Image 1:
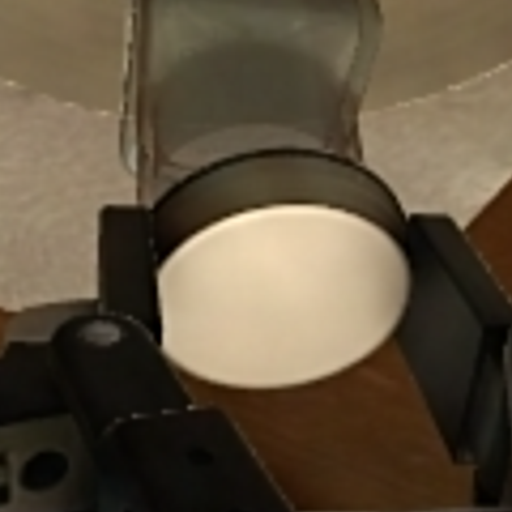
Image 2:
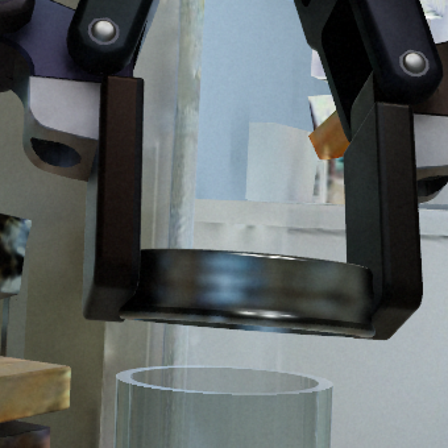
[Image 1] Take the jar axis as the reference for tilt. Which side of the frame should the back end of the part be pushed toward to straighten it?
Left
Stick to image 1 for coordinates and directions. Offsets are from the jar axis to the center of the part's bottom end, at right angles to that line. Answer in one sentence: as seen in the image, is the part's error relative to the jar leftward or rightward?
Its error is rightward.
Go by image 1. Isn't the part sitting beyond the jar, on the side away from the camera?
Yes
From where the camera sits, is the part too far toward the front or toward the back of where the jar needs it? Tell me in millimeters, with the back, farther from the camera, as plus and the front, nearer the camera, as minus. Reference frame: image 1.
+3 mm
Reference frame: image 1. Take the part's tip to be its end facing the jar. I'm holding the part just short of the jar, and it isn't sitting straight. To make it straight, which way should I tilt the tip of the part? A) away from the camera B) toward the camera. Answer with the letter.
B
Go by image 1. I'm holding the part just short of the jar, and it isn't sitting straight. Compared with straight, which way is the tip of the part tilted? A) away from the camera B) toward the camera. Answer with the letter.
A
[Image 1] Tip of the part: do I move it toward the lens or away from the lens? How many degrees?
Toward the lens, 5°
